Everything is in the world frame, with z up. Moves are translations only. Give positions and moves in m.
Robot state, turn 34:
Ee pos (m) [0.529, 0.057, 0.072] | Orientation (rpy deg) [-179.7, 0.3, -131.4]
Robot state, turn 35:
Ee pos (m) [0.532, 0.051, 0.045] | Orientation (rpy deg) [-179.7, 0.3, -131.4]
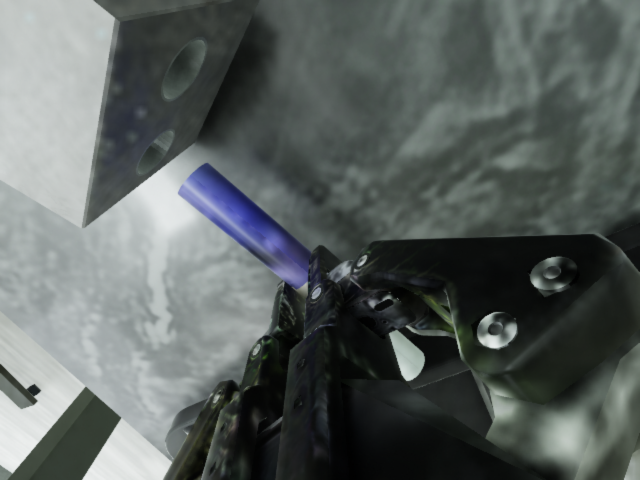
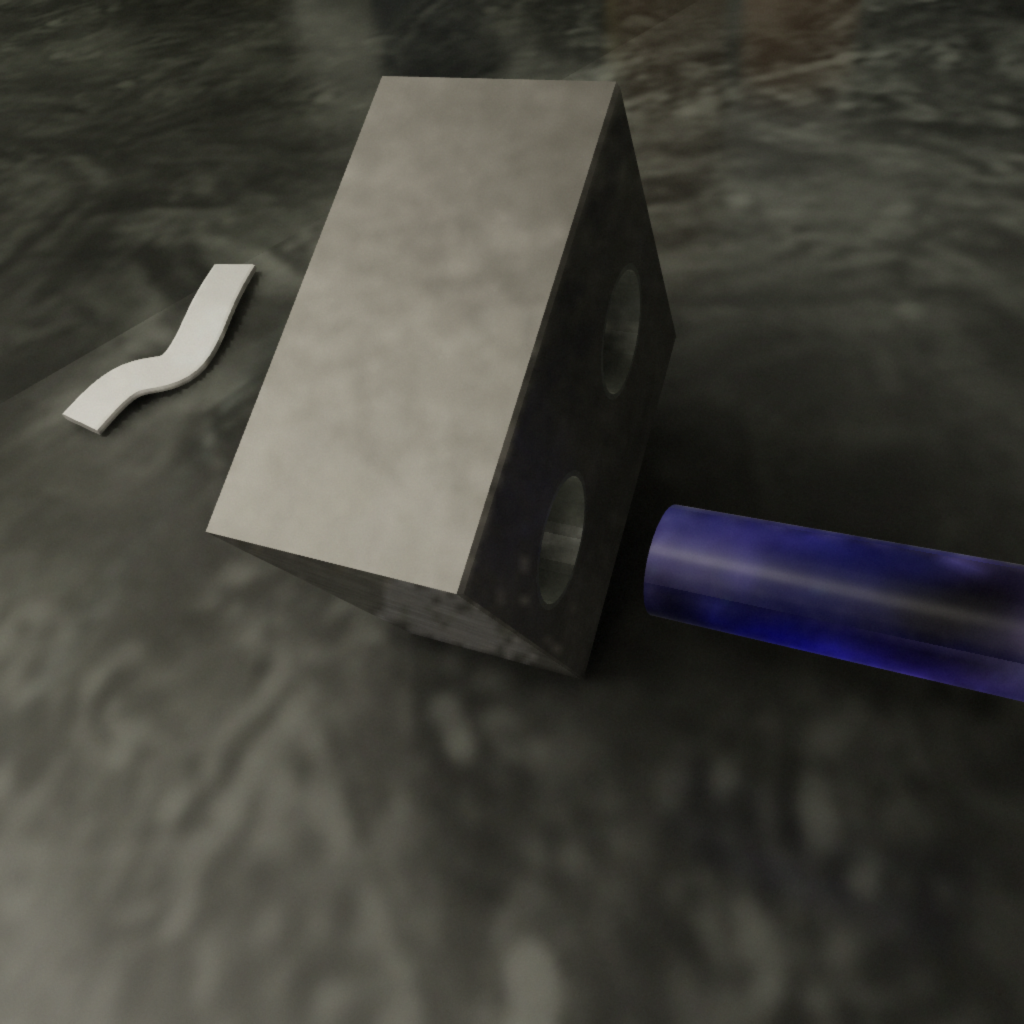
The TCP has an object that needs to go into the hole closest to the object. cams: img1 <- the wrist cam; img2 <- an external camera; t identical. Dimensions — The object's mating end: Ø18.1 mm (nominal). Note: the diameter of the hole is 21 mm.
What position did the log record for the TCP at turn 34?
[0.529, 0.057, 0.072]
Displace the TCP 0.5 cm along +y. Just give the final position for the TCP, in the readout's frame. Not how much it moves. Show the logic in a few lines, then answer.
Now at [0.532, 0.051, 0.045]
Move by [0.000, 0.005, 0.000]
x: 0.532 + 0.000 = 0.532
y: 0.051 + 0.005 = 0.056
z: 0.045 + 0.000 = 0.045
Final answer: [0.532, 0.056, 0.045]
